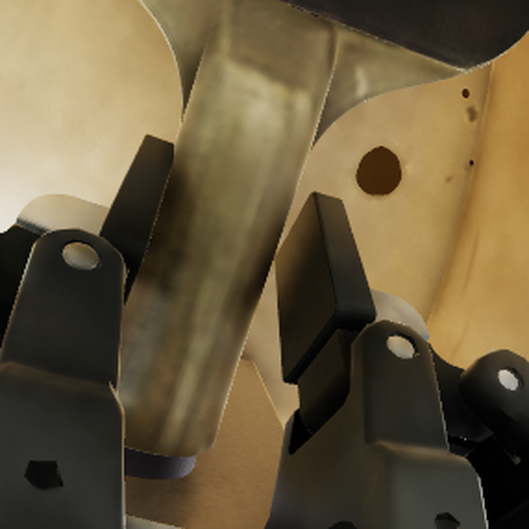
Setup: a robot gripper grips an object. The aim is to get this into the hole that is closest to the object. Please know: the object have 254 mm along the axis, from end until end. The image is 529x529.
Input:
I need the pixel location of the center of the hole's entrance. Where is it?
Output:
[123, 438]
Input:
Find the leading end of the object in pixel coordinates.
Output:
[140, 422]
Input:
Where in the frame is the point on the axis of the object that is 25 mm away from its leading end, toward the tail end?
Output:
[173, 335]
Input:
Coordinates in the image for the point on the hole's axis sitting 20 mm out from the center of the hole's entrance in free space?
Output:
[143, 375]
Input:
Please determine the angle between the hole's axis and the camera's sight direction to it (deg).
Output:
53.9
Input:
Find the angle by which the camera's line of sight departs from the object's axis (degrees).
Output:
56.1
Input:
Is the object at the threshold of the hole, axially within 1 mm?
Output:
no
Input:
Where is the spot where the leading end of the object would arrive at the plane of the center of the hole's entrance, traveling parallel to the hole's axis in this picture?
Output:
[132, 447]
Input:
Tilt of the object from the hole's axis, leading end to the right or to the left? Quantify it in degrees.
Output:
2.0° left
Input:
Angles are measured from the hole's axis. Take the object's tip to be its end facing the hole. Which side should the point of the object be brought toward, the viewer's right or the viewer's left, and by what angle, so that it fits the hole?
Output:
The viewer's right, 2.0°
